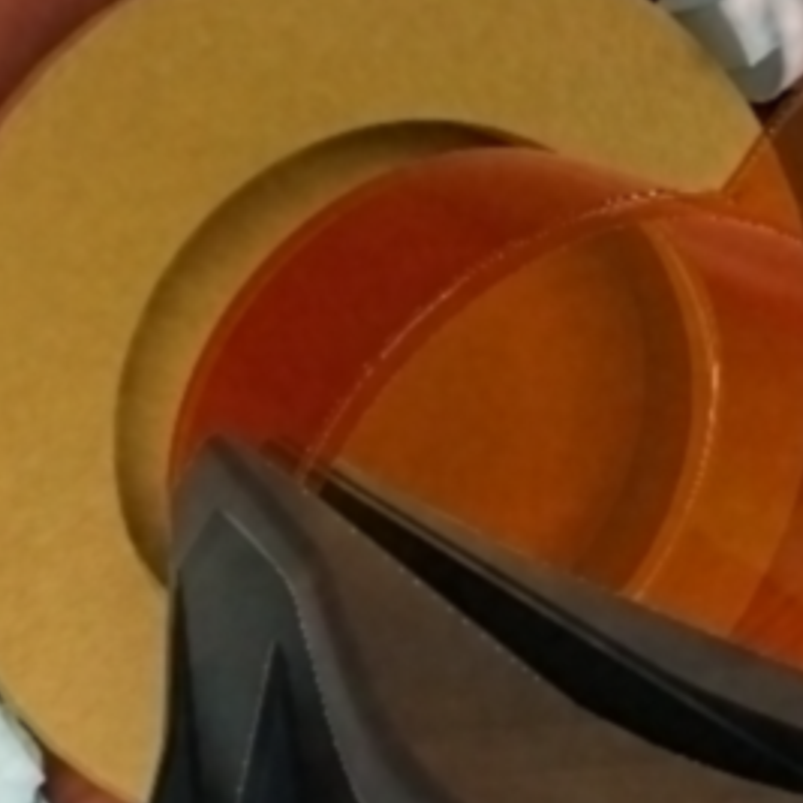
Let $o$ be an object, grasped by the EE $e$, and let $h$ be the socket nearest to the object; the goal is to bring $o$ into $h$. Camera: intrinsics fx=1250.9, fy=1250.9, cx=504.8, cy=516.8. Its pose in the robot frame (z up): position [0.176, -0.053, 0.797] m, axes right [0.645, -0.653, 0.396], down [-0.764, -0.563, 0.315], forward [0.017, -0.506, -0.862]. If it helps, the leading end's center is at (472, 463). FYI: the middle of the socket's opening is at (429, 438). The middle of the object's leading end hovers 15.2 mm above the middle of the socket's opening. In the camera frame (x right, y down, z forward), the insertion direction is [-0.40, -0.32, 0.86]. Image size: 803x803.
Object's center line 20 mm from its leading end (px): (550, 525)
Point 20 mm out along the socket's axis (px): (482, 478)
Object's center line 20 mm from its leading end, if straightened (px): (534, 509)
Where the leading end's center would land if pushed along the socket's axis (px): (432, 434)
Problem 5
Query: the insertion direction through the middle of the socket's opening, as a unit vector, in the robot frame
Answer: [0.00, 0.00, -1.00]
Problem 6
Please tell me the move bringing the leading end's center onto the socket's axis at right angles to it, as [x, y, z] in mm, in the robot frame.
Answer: [-0.7, 0.0, 0.0]
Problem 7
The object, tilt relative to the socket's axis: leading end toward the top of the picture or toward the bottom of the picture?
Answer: Up
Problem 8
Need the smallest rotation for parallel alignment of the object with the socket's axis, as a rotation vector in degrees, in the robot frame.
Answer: [-10, 0, 0]
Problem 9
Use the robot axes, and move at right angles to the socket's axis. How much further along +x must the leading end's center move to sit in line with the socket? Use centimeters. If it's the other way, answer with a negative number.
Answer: -0.07
